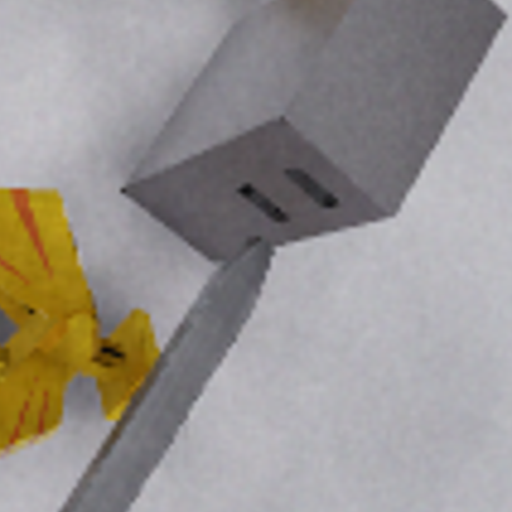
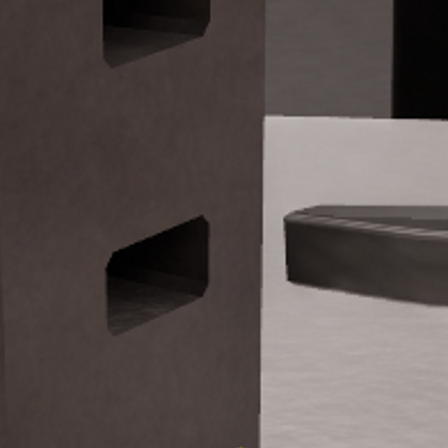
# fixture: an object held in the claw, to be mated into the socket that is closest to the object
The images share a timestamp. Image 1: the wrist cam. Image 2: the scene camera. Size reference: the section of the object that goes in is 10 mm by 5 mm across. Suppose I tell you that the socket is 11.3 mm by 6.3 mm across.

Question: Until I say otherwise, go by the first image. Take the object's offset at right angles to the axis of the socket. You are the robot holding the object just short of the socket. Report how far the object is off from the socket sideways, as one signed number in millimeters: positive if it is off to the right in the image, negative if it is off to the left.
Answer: +4 mm

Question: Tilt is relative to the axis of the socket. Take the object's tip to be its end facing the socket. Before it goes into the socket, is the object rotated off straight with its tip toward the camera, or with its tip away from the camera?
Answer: It's rotated with its tip away from the camera.

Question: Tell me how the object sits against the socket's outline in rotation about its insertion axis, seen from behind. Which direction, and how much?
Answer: Clockwise, 6 degrees

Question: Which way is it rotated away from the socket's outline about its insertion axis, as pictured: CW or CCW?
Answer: CW

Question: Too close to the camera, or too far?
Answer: Too close.

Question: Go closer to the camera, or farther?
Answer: Farther.
